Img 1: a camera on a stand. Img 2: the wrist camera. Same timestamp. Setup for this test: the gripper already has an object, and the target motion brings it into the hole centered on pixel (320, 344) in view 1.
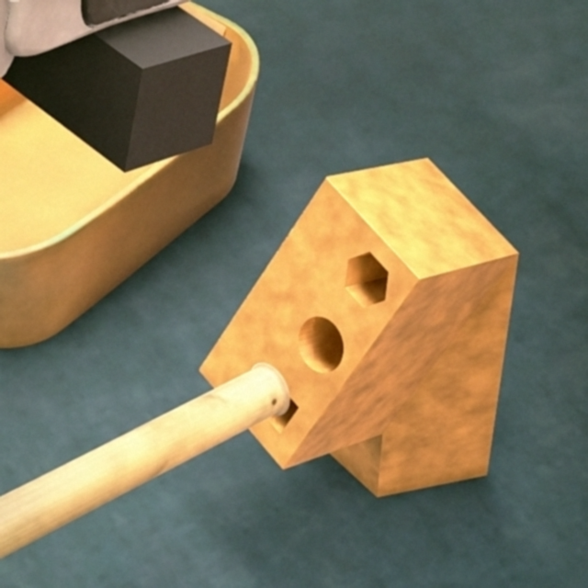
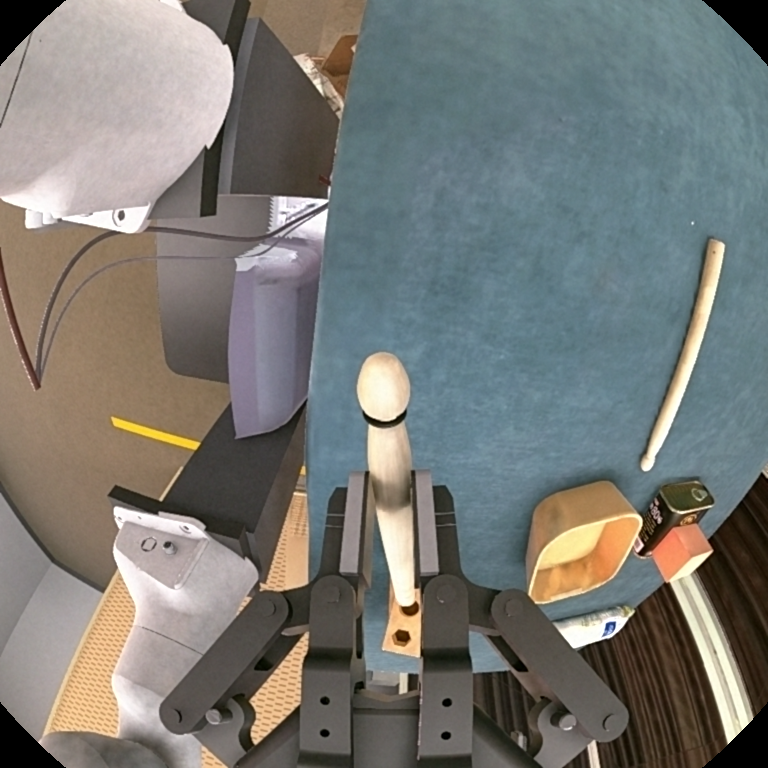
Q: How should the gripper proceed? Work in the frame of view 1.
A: Tilt the object's rear end 8° toward the top of the picture and 10° toward the viewer, pivoting on its leading end. Shift the object 0.85 cm toward the top of the picture and 0.62 cm toward the viewer. Then slide it straight in.
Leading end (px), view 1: (269, 389)
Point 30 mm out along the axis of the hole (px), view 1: (258, 362)
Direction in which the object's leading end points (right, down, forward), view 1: [0.70, -0.33, 0.64]
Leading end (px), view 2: (405, 596)
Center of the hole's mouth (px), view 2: (409, 607)
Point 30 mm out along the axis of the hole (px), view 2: (407, 608)
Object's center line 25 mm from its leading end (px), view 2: (404, 588)
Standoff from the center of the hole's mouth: 2.16 cm
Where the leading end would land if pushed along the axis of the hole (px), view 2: (406, 596)
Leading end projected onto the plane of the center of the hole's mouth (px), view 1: (313, 375)

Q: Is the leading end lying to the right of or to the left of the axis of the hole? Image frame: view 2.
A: Left

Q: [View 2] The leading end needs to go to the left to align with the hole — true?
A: No
